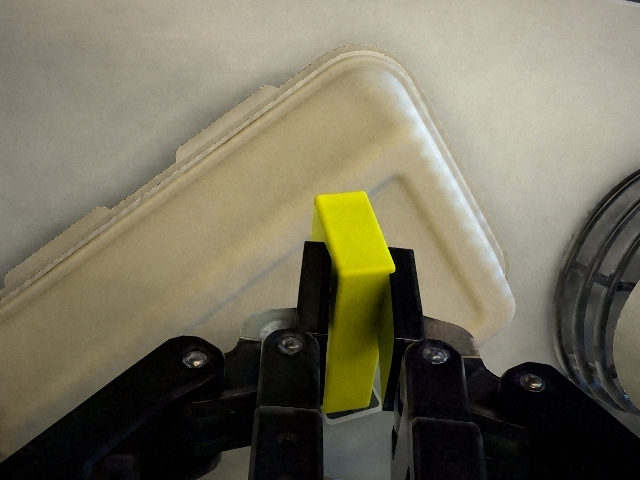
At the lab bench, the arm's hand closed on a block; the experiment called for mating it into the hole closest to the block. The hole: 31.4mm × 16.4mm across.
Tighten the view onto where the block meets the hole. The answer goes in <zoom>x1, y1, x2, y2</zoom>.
<zoom>180, 130, 500, 450</zoom>
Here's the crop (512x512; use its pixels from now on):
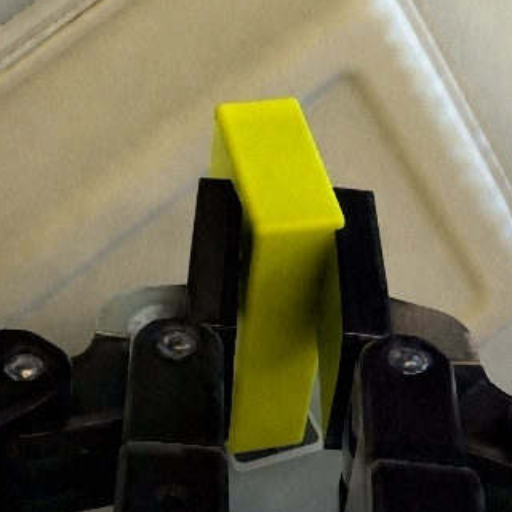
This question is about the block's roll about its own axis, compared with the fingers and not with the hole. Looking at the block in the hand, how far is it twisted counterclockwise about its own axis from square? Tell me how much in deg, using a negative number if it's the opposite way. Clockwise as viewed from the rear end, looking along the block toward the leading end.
15
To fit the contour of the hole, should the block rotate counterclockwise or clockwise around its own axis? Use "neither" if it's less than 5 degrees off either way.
Counterclockwise
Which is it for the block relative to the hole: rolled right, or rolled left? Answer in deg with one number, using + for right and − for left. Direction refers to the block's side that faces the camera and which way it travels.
-9
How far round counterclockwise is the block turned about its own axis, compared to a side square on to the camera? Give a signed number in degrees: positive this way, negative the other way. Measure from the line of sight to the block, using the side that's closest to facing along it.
19
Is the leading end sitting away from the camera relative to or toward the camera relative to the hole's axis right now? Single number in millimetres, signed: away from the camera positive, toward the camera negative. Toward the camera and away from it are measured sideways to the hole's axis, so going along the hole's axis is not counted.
-2
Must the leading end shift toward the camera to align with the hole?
No
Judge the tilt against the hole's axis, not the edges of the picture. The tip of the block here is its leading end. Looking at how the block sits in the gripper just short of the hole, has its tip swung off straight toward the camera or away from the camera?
Its tip has swung 3° away from the camera.
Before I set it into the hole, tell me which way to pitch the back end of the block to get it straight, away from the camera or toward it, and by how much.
Away from the camera by 3°
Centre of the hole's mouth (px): (247, 387)
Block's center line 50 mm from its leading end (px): (272, 196)
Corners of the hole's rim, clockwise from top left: (178, 338), (256, 319), (321, 441), (238, 464)
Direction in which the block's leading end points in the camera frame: [-0.07, 0.72, 0.69]
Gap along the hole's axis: 2 mm
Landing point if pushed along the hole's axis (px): (246, 393)
